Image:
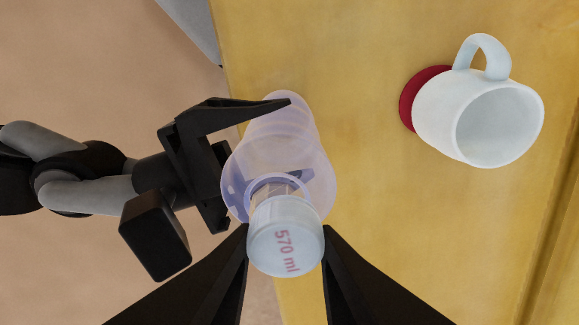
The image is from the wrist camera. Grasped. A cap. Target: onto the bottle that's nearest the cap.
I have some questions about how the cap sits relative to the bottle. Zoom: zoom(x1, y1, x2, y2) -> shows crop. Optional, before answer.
zoom(220, 160, 360, 300)
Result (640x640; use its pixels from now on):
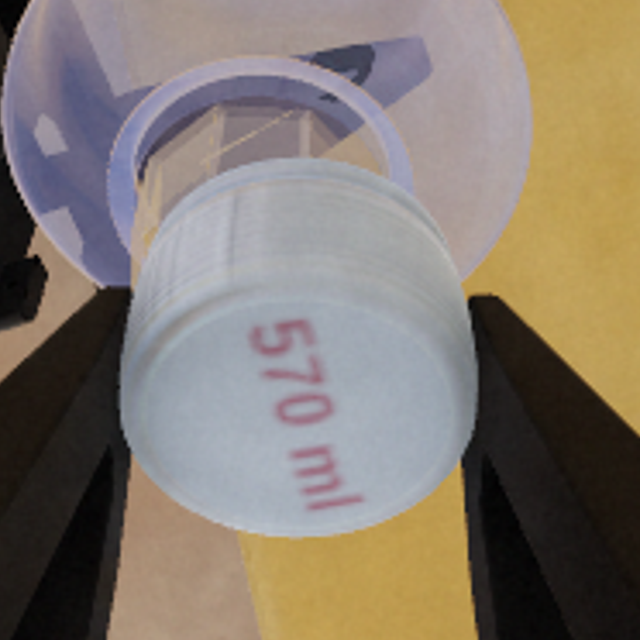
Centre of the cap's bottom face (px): (299, 284)
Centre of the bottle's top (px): (252, 278)
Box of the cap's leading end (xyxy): [144, 154, 454, 399]
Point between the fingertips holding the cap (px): (299, 340)
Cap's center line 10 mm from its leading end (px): (299, 352)
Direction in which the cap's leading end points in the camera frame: [-0.01, -0.45, 0.90]
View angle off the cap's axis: 40°
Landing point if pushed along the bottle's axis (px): (299, 262)
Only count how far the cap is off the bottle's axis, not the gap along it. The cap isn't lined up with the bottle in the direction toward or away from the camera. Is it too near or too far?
Too near
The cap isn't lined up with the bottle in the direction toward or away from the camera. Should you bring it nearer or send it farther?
Farther
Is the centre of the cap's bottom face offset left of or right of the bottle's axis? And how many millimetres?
5.0 mm right
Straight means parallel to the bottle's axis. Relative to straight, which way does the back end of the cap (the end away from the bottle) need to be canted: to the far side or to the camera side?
Camera side
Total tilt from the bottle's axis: 4°
